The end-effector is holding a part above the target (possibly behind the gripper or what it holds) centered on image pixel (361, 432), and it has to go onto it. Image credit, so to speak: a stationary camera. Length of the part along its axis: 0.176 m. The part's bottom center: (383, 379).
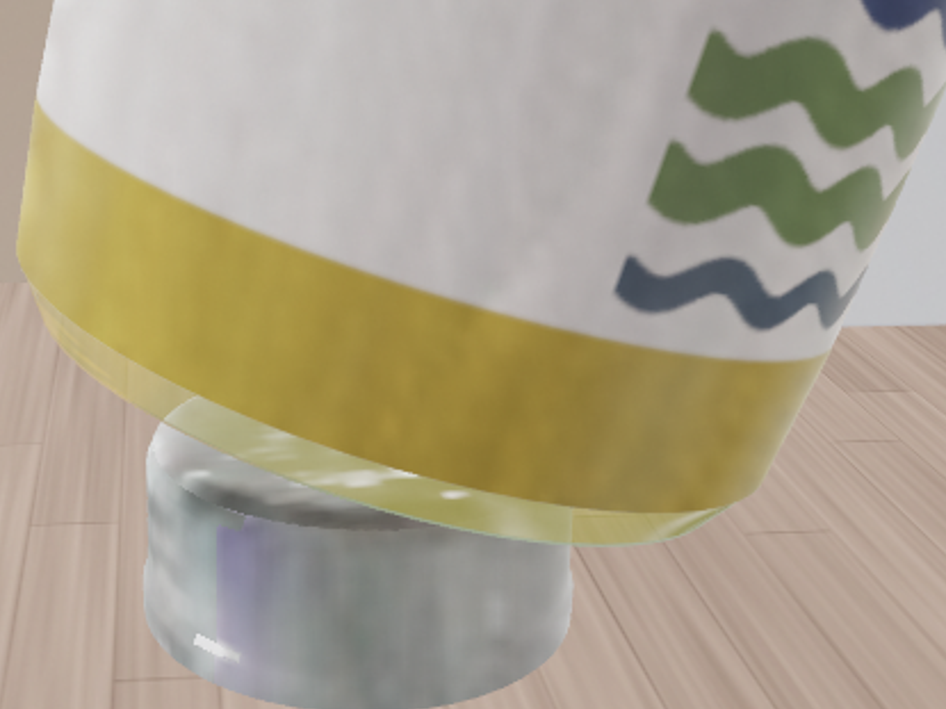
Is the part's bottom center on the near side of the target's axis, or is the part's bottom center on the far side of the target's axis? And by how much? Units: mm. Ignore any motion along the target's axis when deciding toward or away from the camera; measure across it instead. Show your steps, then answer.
Bottom at (383, 379), target at (361, 432)
Gap along the axis ≈ 9.0 mm
Pushed straight on, it lands at (380, 477)
Its miss has a component of 44.2 px to the near side
Scale that way ≈ 4.44 px/mm
Offset = 44.2 / 4.44 = 10.0 mm
So: Near side, 10.0 mm

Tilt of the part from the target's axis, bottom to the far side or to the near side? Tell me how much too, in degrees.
Near side, 3°

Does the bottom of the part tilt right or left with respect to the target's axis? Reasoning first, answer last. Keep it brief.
Bottom at (383, 379)
20 mm back along its center line: (458, 147)
If it were straight, that would be at (391, 138)
The difference has a component of 67.5 px right
At about 12.77 px/mm, that's 67.5 / 12.77 = 5.3 mm
Its back end leans asin(5.3 / 20) = 15° that way, so its bottom points left
So: Left
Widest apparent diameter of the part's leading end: 726 px
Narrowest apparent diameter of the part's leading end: 214 px
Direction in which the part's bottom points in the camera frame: [-0.28, 0.89, 0.37]
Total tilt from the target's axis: 16°
